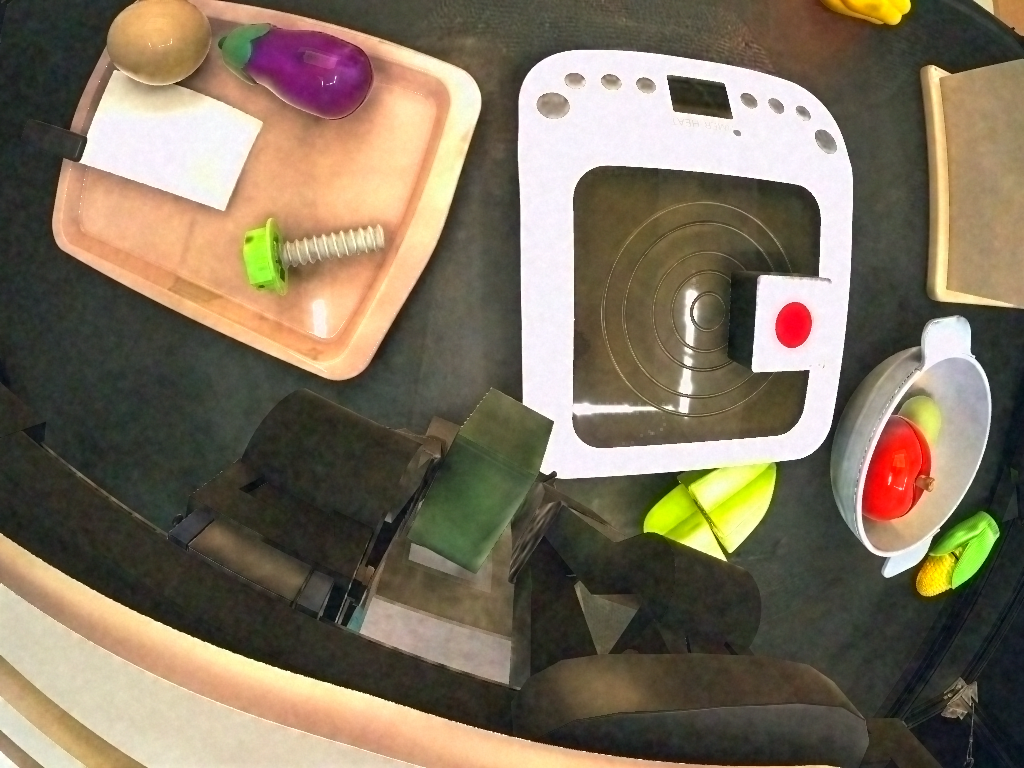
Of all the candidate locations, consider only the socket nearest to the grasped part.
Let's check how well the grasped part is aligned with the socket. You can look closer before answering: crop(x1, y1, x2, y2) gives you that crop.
crop(370, 390, 630, 650)
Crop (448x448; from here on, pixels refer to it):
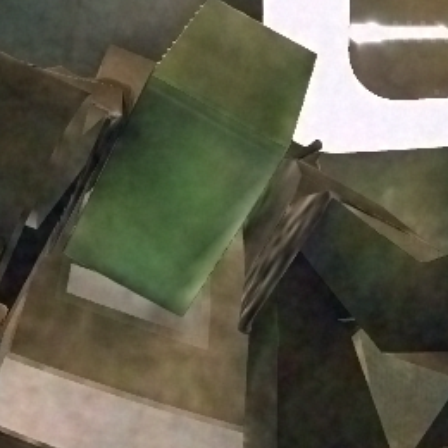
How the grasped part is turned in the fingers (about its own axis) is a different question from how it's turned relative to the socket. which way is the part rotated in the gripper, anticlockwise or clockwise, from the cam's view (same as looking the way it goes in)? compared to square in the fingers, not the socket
clockwise
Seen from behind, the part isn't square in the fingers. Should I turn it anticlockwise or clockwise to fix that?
anticlockwise
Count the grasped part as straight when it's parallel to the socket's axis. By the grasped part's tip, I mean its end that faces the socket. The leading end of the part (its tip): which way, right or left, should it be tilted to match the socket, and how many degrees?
Right, 3°
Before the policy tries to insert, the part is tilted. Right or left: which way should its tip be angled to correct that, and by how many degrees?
Right, 3 degrees
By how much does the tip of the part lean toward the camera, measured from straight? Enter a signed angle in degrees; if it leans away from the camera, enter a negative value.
-6°
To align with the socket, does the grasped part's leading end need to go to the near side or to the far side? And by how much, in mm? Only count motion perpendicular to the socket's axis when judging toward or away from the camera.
0.1 mm to the far side
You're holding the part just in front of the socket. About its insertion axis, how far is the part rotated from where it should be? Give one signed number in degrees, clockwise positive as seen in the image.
+11°
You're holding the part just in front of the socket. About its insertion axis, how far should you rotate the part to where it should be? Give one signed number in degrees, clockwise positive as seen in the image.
-11°
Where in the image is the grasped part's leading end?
(152, 227)
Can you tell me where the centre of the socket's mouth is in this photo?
(142, 249)
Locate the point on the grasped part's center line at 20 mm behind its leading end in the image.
(199, 144)
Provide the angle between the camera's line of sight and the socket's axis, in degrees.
57
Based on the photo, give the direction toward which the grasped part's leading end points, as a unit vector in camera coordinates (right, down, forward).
[-0.44, 0.83, 0.35]
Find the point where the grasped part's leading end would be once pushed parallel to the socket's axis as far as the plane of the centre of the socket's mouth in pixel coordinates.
(142, 250)
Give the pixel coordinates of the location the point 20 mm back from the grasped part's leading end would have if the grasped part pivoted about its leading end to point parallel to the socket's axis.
(195, 135)
